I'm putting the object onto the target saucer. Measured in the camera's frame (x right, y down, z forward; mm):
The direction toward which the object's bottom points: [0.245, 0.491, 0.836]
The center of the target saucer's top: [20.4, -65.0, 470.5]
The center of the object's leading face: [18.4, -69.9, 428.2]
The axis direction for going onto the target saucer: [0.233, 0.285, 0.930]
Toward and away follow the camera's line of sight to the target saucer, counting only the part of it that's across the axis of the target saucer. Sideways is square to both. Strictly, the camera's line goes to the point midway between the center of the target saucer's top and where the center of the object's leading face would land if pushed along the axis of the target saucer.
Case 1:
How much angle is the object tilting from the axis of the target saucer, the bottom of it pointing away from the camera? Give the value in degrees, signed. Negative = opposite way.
-12

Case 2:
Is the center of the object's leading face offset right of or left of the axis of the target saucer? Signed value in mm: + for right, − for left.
4

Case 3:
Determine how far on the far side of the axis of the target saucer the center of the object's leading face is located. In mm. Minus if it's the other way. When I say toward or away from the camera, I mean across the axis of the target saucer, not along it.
-10
